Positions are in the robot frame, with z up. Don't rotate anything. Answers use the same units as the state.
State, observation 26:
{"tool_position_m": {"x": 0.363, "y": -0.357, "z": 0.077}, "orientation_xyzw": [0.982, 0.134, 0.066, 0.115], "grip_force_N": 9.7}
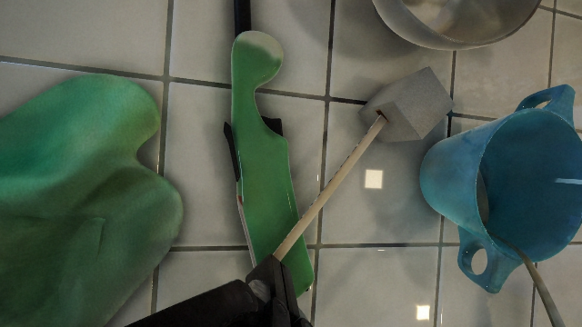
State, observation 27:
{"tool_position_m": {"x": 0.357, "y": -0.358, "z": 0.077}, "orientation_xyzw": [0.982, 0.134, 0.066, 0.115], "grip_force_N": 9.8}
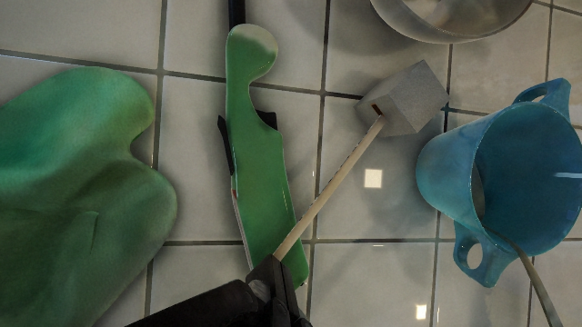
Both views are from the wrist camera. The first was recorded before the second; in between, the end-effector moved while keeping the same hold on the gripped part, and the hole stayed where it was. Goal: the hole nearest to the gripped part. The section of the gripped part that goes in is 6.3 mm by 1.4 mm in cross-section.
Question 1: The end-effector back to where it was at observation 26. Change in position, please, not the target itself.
{"x": 0.006, "y": 0.001, "z": 0.000}
